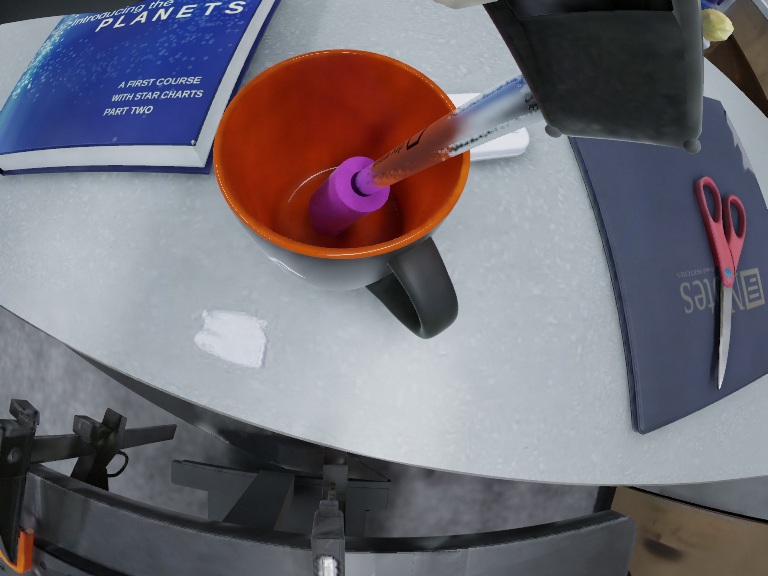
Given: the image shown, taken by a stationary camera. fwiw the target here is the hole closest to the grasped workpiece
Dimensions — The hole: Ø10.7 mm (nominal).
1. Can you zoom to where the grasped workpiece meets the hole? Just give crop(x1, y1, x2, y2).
crop(340, 110, 440, 210)
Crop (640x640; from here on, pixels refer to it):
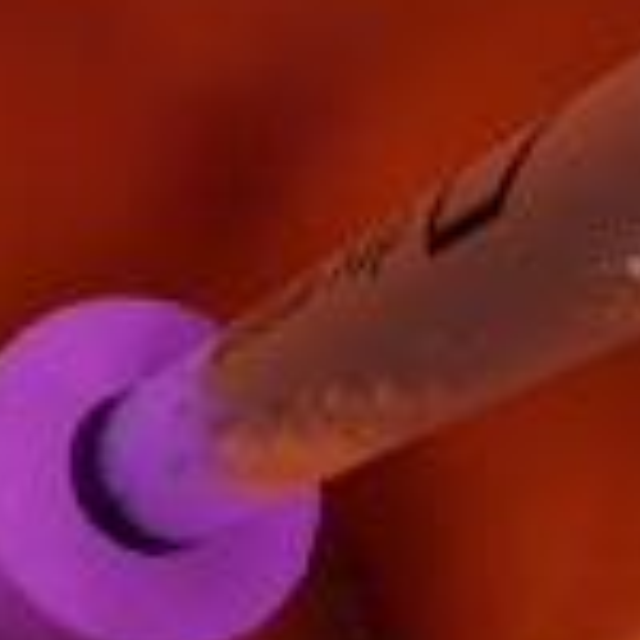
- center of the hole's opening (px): (150, 472)
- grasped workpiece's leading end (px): (171, 464)
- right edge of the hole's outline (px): (229, 482)
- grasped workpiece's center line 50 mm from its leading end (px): (564, 242)
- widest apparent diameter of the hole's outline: 172 px
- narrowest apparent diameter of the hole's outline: 153 px
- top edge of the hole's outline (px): (151, 391)
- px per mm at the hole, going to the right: 15.2
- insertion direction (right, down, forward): [-0.42, 0.03, 0.90]
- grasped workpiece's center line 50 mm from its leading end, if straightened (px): (624, 147)
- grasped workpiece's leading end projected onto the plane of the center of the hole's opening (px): (159, 474)
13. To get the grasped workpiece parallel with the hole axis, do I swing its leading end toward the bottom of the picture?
yes
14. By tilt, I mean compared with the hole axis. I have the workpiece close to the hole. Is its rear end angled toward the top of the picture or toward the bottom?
Bottom
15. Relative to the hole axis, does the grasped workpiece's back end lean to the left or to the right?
left
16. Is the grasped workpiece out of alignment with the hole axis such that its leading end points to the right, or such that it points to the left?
right
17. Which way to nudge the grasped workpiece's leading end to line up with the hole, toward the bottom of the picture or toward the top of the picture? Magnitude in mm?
up, 0.1 mm
